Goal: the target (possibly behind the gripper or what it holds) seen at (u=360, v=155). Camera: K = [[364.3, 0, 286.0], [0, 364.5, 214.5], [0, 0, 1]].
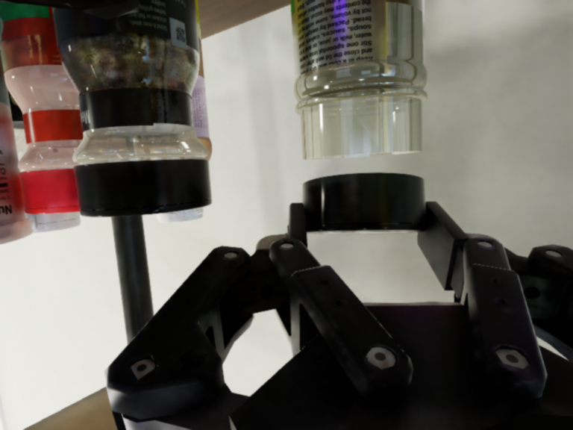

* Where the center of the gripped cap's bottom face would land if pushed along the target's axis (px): (360, 156)
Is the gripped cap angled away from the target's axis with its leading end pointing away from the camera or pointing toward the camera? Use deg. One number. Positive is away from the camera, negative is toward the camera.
+12
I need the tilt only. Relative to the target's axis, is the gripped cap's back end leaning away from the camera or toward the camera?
Toward
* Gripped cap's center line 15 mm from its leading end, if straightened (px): (362, 216)
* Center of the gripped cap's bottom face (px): (361, 184)
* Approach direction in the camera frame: [-0.06, -0.99, -0.12]
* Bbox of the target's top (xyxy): [306, 151, 419, 159]
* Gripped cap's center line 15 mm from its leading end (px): (362, 217)
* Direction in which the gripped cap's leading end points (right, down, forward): [-0.01, -1.00, 0.08]
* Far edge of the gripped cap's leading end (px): (361, 192)
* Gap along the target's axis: 12.6 mm
